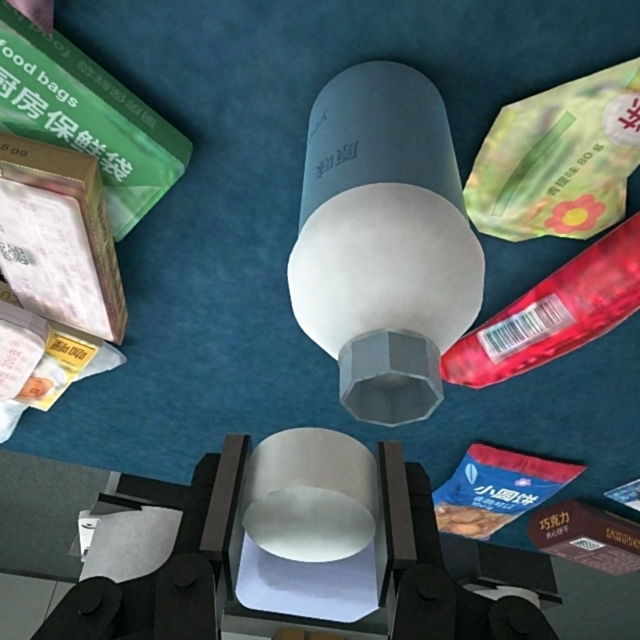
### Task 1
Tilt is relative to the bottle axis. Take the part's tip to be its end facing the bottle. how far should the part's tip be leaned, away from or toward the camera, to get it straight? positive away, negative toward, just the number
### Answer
-11°

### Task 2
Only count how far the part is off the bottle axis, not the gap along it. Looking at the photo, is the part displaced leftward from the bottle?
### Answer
Yes

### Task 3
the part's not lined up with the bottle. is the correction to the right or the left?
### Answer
to the right

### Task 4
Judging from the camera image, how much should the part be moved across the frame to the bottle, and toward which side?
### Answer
22.4 mm toward the right

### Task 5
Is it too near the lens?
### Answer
No

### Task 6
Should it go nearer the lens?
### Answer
Yes

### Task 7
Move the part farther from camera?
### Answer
No
